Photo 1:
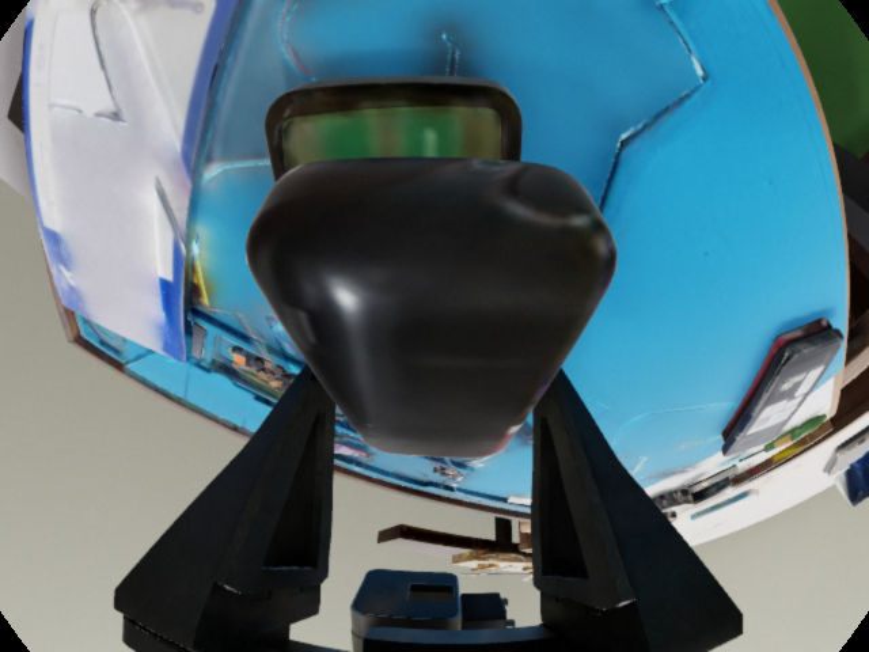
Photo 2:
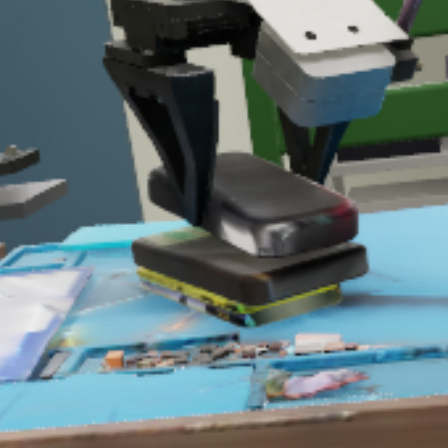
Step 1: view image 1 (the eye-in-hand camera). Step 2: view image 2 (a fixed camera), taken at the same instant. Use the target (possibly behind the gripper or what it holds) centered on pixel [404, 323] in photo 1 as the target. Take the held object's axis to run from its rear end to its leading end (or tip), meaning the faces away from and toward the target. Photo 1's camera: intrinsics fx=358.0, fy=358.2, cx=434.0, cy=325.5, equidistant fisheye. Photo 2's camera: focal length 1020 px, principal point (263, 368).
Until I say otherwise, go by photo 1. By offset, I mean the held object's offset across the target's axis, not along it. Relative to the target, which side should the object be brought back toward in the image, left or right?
Left

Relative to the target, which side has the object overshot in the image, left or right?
Right

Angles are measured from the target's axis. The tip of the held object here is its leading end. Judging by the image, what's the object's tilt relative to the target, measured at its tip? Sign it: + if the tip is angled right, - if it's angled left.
-2°

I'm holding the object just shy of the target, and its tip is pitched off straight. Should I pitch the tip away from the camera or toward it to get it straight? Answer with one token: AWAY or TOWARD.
AWAY
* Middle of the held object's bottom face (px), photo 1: (427, 350)
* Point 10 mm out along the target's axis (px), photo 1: (401, 347)
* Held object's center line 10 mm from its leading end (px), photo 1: (425, 382)
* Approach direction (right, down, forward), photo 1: [0.04, -0.71, 0.71]
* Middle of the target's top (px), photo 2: (237, 241)
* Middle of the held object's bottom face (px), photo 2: (247, 216)
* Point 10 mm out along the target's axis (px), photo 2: (234, 221)
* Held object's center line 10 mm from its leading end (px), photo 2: (246, 196)
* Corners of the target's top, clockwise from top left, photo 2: (125, 239), (227, 214), (368, 243), (249, 276)
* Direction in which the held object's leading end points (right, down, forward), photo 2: [0.03, 0.89, 0.46]
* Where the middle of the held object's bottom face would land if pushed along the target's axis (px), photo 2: (250, 237)
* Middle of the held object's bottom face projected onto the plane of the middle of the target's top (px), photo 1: (429, 323)

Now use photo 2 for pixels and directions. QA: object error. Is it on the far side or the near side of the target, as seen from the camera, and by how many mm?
Far side, 3.5 mm

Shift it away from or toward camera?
Toward

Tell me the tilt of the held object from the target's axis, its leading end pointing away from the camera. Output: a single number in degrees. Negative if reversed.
8

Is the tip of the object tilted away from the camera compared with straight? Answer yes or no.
yes
